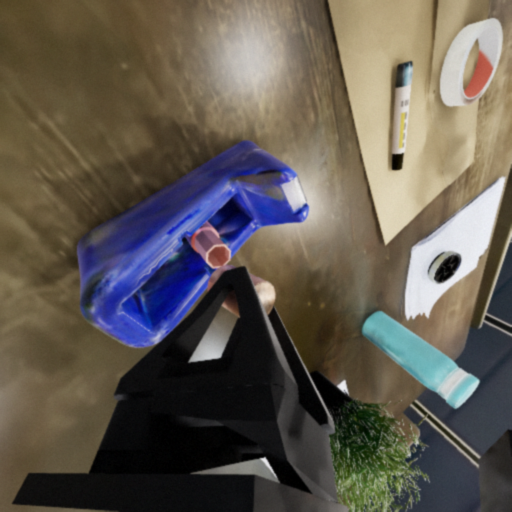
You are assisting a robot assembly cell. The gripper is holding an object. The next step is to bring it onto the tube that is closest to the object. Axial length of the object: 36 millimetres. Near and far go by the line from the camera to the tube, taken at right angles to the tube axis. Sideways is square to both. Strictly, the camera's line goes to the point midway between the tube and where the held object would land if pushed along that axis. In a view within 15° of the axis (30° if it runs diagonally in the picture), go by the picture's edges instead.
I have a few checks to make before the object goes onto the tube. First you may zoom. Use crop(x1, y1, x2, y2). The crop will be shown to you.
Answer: crop(170, 210, 270, 310)
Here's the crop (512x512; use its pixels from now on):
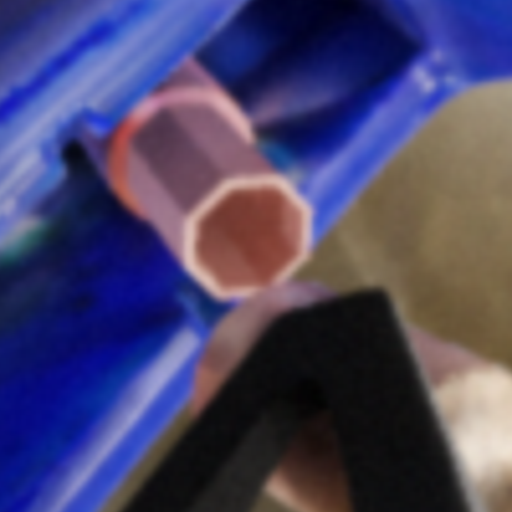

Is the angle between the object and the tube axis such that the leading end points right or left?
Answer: left

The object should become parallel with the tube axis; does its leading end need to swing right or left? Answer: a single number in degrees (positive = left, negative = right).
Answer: -16

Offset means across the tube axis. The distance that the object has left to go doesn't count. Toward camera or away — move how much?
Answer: 2.7 mm toward the camera.

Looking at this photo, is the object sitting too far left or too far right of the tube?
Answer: It's sitting too far left.

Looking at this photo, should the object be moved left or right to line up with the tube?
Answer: It should be moved right.

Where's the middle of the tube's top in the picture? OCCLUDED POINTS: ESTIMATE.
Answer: [249, 238]

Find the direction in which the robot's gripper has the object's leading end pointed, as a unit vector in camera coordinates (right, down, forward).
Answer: [-0.67, -0.24, 0.70]

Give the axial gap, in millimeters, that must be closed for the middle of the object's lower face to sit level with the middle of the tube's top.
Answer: 26.1 mm

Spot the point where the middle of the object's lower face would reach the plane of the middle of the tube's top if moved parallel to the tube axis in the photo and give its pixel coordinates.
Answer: [212, 286]

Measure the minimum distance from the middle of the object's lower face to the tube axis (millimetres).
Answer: 9.0 mm
